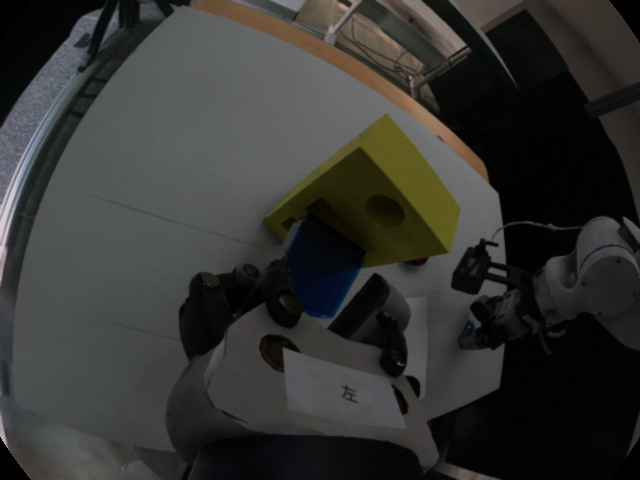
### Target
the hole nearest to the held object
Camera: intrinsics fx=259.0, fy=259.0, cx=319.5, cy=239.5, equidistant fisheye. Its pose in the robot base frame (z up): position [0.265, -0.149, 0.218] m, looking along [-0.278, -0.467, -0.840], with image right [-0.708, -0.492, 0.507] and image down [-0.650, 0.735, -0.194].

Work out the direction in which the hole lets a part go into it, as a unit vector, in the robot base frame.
[0.00, -1.00, 0.00]

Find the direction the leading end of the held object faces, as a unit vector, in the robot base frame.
[0.16, -0.97, 0.16]

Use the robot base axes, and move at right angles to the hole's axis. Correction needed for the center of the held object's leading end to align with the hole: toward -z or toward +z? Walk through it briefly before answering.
Move to the right ≈ 2.0 mm, along [-0.94, 0.00, 0.35]
Move away from the viewer ≈ 3.0 mm, along [-0.35, 0.00, -0.94]
z: 2.0 × 0.35 + 3.0 × -0.94 = -2.1 mm
So: -z

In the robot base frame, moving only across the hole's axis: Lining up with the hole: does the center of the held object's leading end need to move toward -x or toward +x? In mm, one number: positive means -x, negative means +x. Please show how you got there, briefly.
Move to the right ≈ 2.0 mm, along [-0.94, 0.00, 0.35]
Move away from the viewer ≈ 3.0 mm, along [-0.35, 0.00, -0.94]
x: 2.0 × -0.94 + 3.0 × -0.35 = -2.9 mm
So: 2.9

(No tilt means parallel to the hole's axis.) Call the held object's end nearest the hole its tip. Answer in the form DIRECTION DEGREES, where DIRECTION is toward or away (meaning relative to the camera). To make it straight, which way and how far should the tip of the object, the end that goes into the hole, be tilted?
away 12

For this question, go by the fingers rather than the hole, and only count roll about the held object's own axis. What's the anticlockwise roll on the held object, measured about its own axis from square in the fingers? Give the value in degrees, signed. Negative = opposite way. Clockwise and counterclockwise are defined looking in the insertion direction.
-8

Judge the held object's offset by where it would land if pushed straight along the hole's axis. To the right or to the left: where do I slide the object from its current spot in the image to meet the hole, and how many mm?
To the right, 2.0 mm

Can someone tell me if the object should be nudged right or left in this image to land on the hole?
It should be nudged right.
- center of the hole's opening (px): [339, 229]
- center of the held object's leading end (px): [333, 232]
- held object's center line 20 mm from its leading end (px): [320, 259]
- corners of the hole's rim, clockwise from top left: [303, 208], [321, 197], [375, 250], [354, 256]
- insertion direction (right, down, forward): [0.49, -0.74, 0.47]
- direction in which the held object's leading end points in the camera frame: [0.45, -0.85, 0.28]
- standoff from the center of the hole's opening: 6.7 mm
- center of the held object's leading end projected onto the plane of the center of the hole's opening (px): [338, 225]
